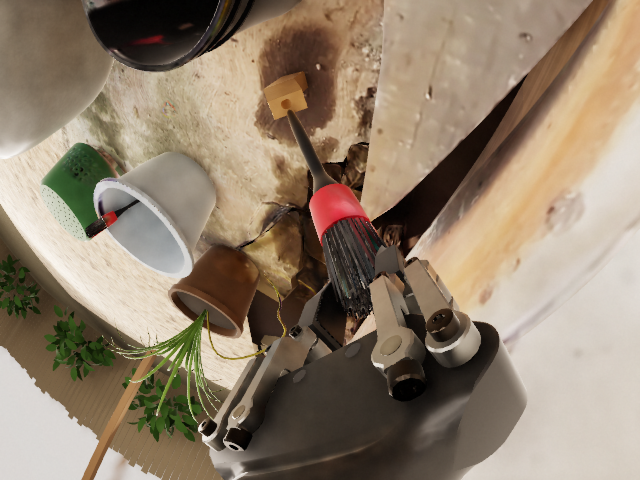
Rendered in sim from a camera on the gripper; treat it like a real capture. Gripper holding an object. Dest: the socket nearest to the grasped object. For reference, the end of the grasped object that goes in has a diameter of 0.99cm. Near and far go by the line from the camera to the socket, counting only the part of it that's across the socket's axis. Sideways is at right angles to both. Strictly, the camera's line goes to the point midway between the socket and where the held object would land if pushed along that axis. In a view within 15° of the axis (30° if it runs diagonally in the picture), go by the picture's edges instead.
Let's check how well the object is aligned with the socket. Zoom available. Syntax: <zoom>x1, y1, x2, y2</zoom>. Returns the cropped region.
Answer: <zoom>240, 60, 340, 160</zoom>
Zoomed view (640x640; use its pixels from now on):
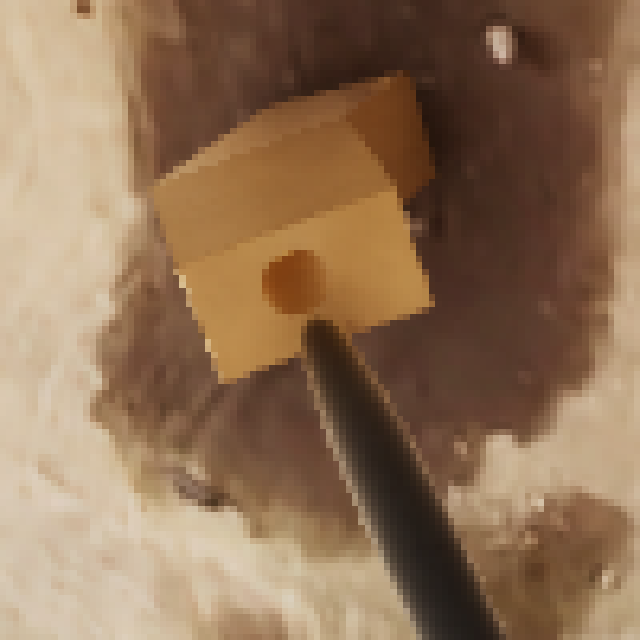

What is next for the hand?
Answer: Swing the object's tail end 4 degrees toward the camera, pivoting on its leading end. Move the object 7.2 mm toward the camera. Then push it straight in.
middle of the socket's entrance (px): [296, 282]
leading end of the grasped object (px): [315, 327]
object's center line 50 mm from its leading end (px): [385, 472]
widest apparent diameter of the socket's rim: 71 px
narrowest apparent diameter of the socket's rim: 63 px
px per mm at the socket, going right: 6.3

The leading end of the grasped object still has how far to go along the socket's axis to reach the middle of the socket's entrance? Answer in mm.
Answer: Unclear at this size: about 0 to 26 mm. A closer look would help.
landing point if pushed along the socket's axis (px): [312, 319]
